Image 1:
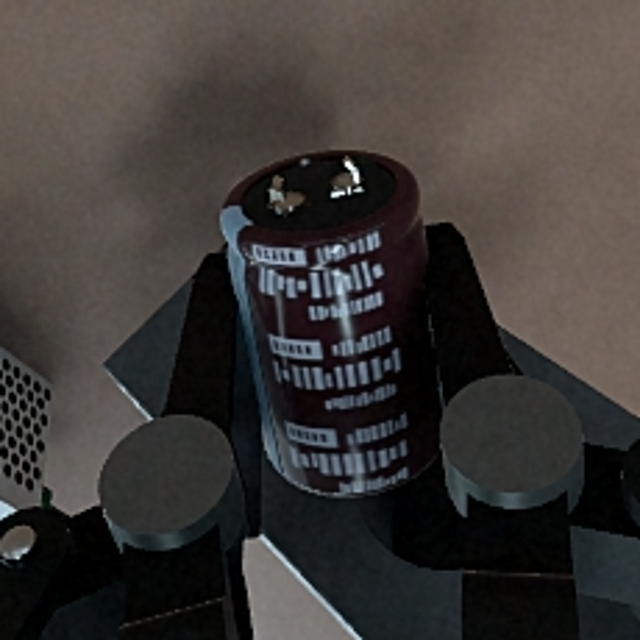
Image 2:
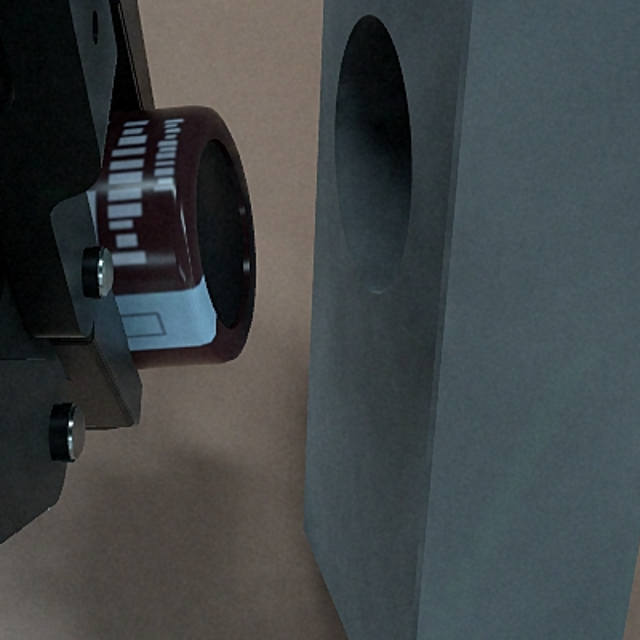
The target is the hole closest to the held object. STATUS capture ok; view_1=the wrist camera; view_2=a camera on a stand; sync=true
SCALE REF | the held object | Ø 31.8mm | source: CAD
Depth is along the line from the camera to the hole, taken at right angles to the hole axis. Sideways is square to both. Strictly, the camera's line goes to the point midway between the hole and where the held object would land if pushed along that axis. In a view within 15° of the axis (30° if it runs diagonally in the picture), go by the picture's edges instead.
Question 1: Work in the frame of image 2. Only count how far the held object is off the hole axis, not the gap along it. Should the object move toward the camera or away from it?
away
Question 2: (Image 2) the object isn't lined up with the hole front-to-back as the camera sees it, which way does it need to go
back, away from the camera
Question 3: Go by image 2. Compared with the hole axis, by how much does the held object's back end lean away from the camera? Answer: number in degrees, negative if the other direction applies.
+25
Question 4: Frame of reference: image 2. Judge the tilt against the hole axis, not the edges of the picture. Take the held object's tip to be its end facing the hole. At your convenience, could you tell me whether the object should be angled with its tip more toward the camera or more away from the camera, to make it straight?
Away
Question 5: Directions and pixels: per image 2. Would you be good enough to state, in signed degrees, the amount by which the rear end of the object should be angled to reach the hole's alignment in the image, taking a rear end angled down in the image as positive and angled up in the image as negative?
-3°
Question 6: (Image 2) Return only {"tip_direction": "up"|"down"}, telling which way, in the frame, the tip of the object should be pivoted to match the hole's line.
{"tip_direction": "down"}
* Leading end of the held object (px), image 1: x=357, y=431
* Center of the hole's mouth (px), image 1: x=448, y=464
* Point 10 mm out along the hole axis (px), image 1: x=435, y=439
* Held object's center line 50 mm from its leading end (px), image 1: x=314, y=169
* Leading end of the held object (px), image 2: x=226, y=234
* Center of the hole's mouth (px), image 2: x=369, y=156
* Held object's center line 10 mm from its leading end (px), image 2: x=147, y=240
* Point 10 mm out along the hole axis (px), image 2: x=295, y=158
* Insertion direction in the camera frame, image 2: [0.95, -0.07, 0.31]
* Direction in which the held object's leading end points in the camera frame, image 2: [0.99, -0.07, -0.12]
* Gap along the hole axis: 21 mm
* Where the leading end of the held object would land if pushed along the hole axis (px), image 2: x=387, y=227
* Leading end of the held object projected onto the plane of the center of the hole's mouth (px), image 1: x=389, y=484
